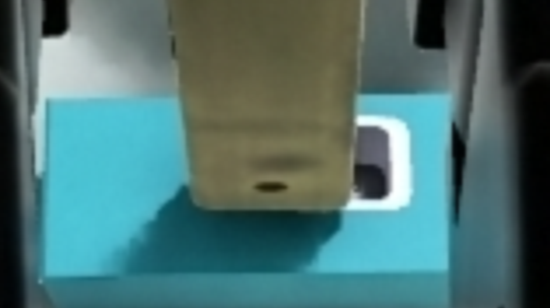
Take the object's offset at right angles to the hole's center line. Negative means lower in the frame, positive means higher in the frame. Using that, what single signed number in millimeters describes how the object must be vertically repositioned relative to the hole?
+4.1 mm
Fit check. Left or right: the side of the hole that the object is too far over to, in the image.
Left
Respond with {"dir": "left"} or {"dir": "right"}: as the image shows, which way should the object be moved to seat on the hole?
{"dir": "right"}
